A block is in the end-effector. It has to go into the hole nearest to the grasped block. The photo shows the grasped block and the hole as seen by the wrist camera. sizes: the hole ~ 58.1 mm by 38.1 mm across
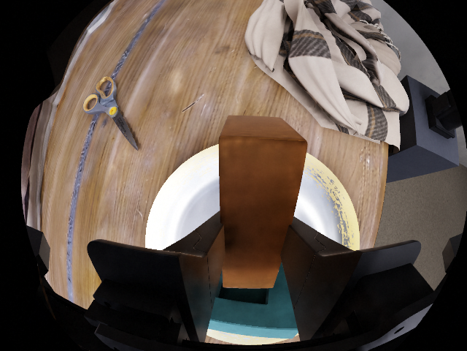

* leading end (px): (247, 259)
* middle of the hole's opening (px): (246, 270)
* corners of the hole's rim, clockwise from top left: (230, 242), (271, 247), (267, 304), (214, 297)
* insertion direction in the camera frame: [-0.02, 0.89, 0.45]
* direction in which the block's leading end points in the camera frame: [-0.02, 0.89, 0.45]
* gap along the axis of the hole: 13 mm
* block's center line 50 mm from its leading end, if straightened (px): (252, 207)
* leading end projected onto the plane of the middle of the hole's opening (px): (246, 268)
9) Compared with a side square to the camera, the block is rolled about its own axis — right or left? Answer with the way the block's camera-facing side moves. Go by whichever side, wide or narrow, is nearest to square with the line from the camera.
right
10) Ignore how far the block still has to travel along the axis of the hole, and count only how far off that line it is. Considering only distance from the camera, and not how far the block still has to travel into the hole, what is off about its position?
It is too far from the camera
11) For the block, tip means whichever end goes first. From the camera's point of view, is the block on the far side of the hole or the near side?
The far side
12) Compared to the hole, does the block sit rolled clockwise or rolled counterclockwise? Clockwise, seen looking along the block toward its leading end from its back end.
counterclockwise
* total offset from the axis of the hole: 2 mm
